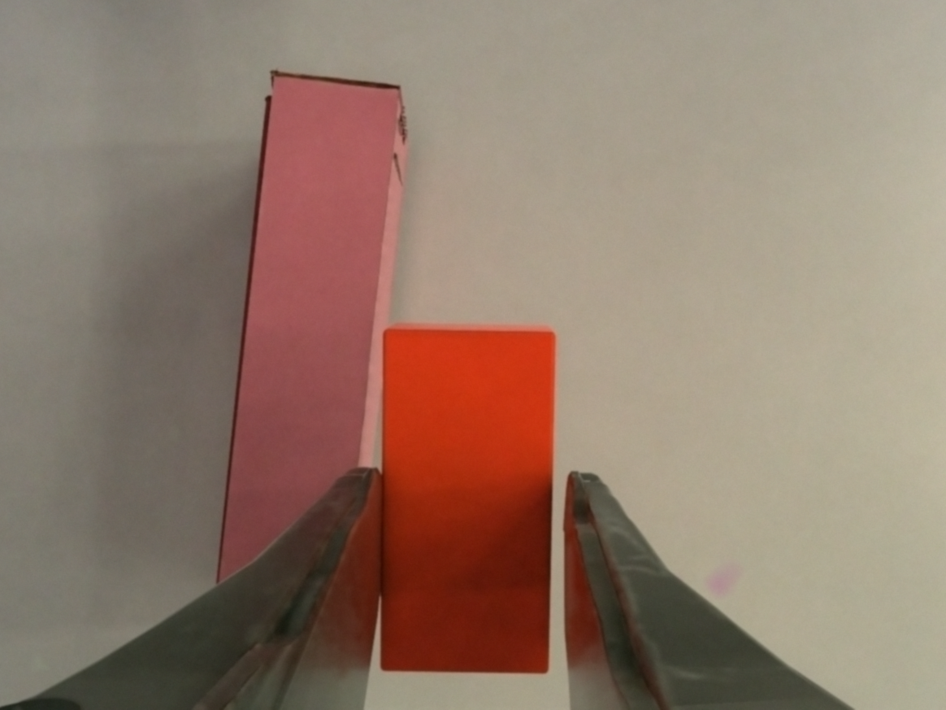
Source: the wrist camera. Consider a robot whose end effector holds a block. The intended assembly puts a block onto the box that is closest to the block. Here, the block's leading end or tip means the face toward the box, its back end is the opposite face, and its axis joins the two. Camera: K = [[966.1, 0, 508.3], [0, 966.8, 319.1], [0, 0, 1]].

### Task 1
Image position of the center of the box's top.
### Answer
[299, 400]
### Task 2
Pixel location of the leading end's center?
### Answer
[470, 482]
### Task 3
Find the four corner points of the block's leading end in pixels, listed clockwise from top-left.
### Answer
[393, 322], [552, 325], [545, 639], [390, 636]
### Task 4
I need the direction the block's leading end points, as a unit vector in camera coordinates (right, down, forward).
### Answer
[0.00, -0.07, 1.00]
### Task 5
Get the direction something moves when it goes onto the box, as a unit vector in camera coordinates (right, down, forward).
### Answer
[-0.01, -0.01, 1.00]
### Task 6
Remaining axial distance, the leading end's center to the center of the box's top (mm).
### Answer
Can't tell exactly from nearly end-on: roughly 18 to 38 mm. A side view would settle it.
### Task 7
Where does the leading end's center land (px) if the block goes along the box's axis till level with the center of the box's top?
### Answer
[475, 451]
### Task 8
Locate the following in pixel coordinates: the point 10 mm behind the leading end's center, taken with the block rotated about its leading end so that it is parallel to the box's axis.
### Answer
[468, 494]
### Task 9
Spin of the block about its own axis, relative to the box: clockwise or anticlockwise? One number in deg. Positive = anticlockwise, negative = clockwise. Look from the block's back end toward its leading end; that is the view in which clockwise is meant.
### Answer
5
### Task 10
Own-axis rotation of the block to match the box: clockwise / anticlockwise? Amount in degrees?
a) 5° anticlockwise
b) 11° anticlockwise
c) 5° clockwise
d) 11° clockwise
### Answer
c
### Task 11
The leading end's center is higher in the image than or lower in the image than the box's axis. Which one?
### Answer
lower
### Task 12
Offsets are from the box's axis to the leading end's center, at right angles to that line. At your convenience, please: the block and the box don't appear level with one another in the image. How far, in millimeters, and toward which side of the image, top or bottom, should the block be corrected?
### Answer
Toward the top, 10 mm
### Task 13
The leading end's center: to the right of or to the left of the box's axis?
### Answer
right
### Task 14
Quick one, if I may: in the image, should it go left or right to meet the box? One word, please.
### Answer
left
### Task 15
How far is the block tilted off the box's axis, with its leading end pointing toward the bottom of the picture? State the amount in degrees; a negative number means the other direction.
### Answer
-3
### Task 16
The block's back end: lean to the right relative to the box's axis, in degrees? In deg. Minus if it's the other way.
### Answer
-1
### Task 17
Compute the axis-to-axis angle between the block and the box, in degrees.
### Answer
3°
